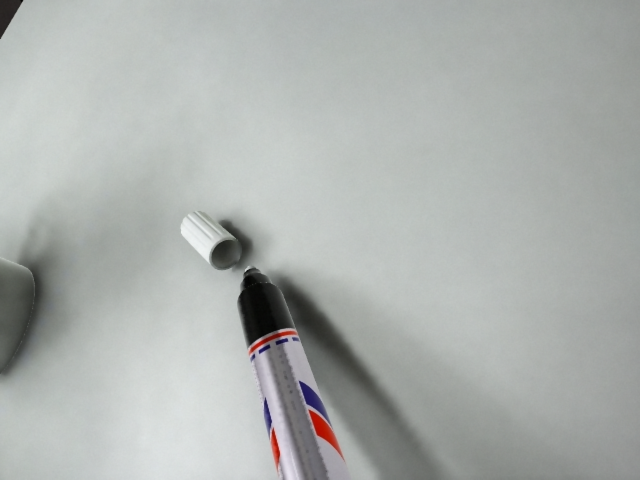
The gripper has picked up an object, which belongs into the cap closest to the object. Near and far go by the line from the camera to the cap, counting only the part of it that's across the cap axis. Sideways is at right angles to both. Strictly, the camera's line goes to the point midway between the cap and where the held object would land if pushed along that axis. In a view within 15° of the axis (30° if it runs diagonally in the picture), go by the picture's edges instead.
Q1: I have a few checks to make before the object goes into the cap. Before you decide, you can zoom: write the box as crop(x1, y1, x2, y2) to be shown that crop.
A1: crop(190, 180, 340, 330)
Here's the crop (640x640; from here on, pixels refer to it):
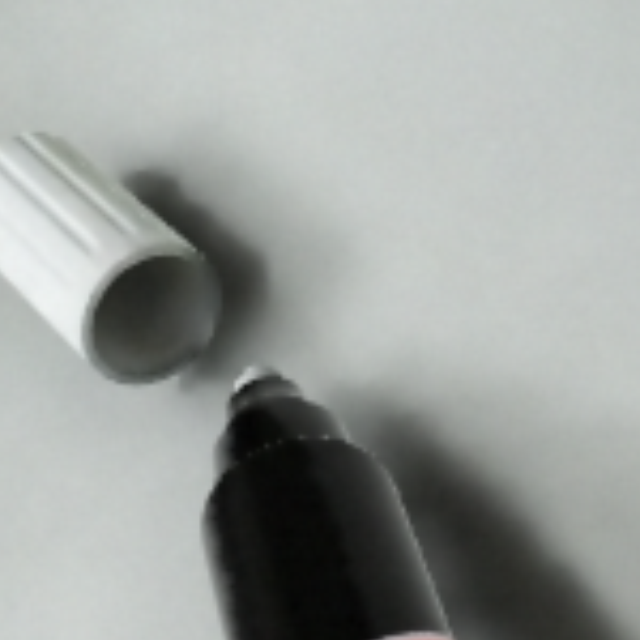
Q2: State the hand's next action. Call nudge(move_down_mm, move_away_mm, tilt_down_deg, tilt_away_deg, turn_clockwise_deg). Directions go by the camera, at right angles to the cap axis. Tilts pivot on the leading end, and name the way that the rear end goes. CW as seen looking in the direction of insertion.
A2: nudge(2.3, -0.7, -16, 10, 0)
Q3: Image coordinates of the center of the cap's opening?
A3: (153, 317)
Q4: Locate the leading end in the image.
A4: (254, 372)
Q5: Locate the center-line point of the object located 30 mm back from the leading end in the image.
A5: (322, 589)
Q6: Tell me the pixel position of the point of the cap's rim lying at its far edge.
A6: (193, 353)
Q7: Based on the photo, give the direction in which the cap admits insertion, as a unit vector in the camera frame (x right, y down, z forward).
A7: [-0.56, -0.40, 0.72]
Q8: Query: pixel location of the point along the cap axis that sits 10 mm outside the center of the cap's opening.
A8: (207, 367)
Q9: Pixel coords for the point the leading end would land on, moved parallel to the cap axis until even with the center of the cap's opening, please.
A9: (177, 301)
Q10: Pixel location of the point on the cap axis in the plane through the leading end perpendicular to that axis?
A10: (230, 388)
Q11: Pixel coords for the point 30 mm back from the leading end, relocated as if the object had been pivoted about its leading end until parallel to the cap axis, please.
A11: (449, 549)
